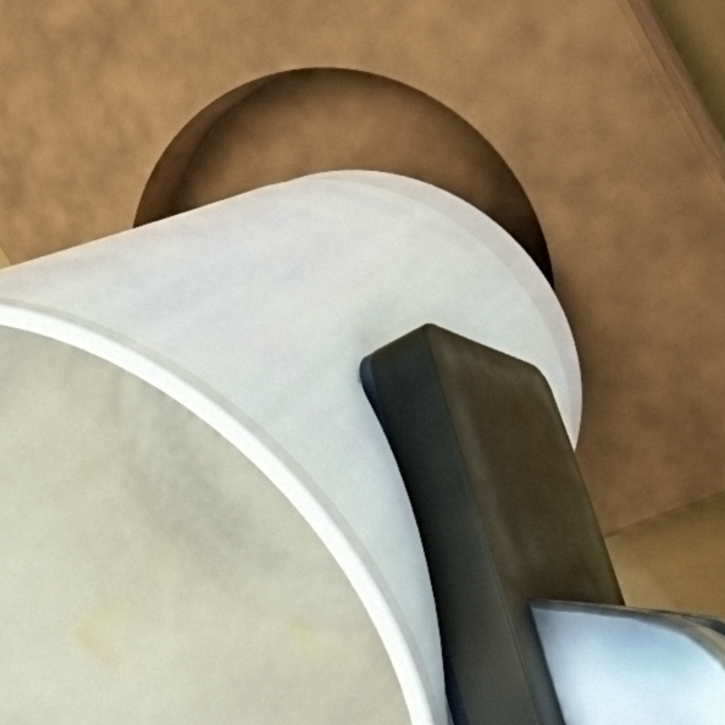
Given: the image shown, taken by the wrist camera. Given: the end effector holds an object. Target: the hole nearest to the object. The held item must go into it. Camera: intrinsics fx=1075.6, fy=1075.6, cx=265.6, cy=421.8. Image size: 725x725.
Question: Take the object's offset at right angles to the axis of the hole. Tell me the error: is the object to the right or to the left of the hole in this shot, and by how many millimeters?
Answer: To the right, 8 millimeters
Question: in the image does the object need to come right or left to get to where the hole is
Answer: left
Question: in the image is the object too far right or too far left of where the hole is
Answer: too far right
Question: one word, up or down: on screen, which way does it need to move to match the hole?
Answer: up
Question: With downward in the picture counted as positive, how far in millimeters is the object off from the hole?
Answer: +10 mm
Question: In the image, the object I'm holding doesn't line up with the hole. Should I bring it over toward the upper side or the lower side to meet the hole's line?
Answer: upper
